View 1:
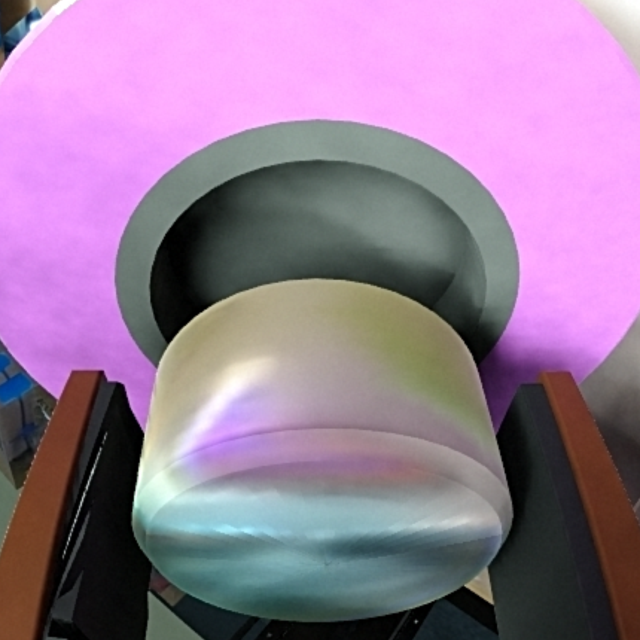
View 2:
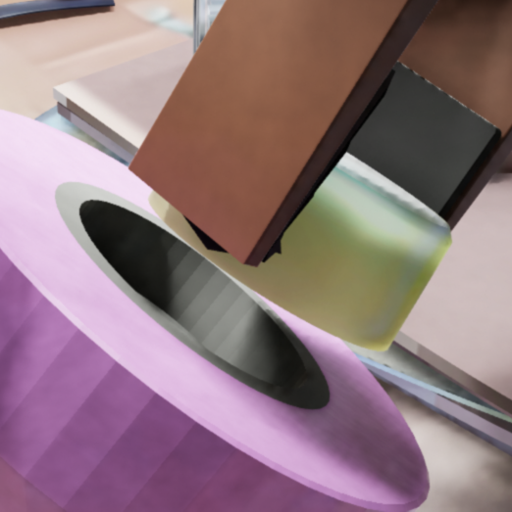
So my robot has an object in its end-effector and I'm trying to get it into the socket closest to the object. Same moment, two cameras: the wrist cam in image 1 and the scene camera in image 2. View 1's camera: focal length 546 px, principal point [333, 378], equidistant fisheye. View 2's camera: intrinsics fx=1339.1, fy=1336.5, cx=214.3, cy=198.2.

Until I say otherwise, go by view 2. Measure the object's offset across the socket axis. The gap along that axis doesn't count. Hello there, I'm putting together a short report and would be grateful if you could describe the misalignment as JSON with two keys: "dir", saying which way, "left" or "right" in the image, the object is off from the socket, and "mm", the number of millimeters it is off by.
{"dir": "right", "mm": 7.8}
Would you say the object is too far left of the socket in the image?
No
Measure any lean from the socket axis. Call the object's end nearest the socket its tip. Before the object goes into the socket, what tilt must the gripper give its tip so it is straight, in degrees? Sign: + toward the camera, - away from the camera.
-2°
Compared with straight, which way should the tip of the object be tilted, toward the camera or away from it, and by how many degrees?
Away from the camera, 2°
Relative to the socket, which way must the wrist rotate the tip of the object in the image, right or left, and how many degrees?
Left, 6 degrees
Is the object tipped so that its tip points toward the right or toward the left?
Its tip points toward the right.
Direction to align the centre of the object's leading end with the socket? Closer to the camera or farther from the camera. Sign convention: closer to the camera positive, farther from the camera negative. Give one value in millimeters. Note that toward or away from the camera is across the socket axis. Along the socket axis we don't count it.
-4.1
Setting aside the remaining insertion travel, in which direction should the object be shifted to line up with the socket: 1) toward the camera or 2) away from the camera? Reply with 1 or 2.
2
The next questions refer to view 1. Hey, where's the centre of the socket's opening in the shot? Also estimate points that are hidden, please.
[319, 313]
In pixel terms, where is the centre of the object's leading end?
[318, 418]
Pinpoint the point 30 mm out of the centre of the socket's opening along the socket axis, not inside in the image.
[328, 508]
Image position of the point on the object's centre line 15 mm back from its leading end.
[321, 509]
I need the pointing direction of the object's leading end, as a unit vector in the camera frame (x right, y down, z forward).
[-0.04, -0.72, 0.69]
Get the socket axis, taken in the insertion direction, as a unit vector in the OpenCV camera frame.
[-0.05, -0.80, 0.60]
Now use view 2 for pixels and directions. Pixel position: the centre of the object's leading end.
[268, 269]
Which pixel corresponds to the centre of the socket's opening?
[194, 290]
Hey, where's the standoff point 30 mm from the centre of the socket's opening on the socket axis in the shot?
[299, 159]
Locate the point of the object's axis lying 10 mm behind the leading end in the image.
[299, 221]
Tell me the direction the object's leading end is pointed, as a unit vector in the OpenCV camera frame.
[-0.52, 0.84, 0.15]
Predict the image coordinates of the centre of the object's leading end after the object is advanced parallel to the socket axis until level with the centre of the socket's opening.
[225, 323]
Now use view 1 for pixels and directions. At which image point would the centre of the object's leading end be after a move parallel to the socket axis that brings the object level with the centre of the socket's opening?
[316, 351]
